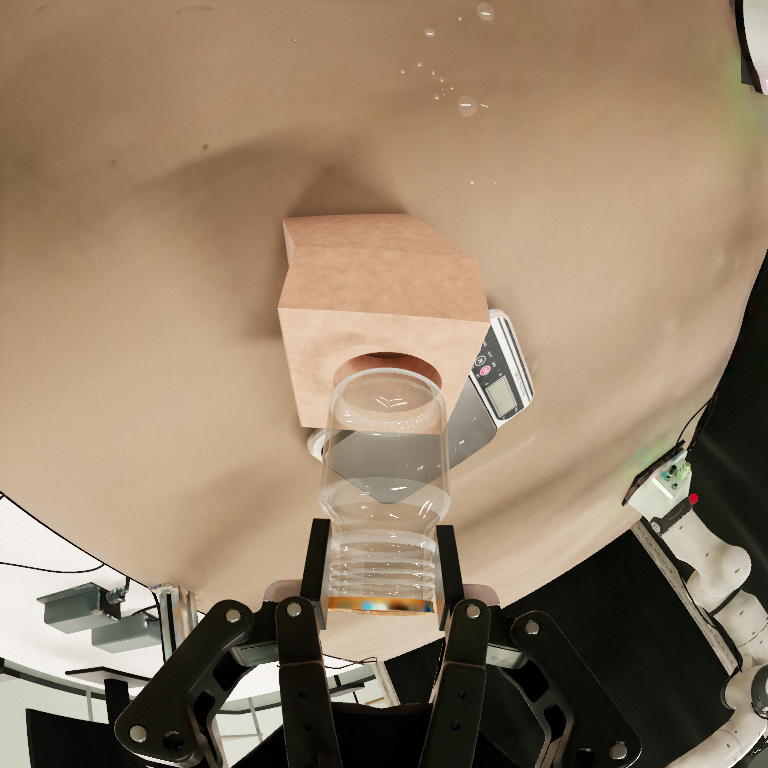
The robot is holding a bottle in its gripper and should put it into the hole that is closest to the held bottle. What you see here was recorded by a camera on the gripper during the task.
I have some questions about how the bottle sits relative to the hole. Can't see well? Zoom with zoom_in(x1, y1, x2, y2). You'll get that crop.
zoom_in(210, 270, 610, 670)
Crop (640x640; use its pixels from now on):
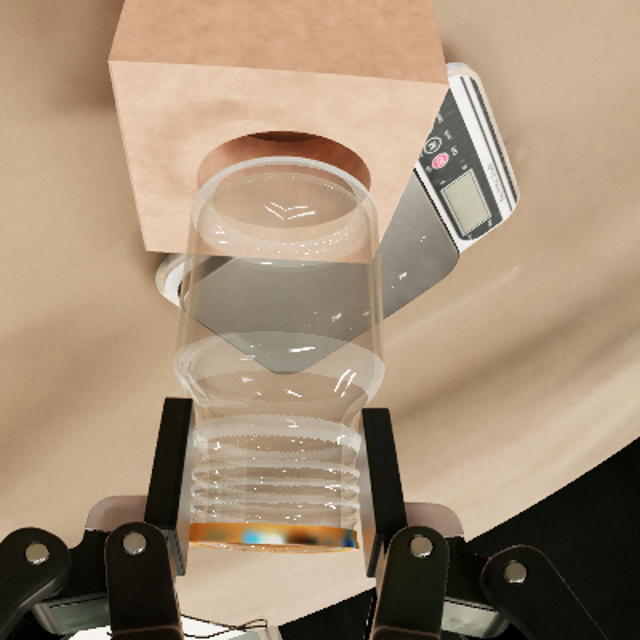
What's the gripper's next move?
Swing the bottle's tail end 3 degrees farther from the camera, pivoting on its leading end. Move the bottle 0.6 mm left and 7.1 mm farther from the camera. Then slide it straight in.
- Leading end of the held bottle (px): (285, 205)
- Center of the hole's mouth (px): (283, 185)
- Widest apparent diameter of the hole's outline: 175 px
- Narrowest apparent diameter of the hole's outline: 97 px
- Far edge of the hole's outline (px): (282, 228)
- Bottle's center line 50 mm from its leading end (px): (278, 361)
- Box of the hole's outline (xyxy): [196, 131, 370, 228]
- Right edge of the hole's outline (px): (370, 186)
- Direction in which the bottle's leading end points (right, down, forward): [0.04, -0.80, 0.59]
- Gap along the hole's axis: 12.0 mm
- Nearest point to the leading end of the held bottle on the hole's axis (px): (282, 217)
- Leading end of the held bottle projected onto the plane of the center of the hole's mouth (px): (285, 172)
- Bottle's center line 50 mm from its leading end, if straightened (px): (281, 364)
